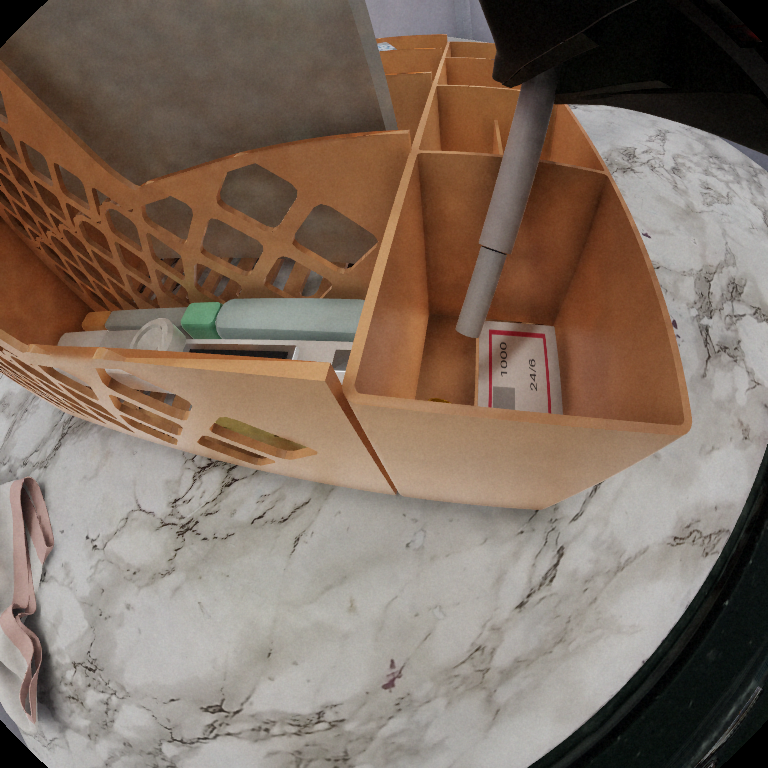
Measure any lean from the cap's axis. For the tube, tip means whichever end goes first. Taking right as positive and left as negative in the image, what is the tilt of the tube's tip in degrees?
-2°

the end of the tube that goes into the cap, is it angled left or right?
left

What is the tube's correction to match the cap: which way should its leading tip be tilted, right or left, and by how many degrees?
Right, 2 degrees

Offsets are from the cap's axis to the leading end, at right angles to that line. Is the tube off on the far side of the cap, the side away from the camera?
No

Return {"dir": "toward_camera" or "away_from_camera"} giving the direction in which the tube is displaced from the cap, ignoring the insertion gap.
{"dir": "toward_camera"}

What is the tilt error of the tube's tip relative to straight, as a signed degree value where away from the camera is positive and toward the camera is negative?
+9°

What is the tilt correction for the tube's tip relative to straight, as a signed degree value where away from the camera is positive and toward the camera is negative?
-9°

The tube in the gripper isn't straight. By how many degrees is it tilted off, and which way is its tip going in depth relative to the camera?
9°, tip away from the camera

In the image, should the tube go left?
Yes

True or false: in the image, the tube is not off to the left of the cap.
True
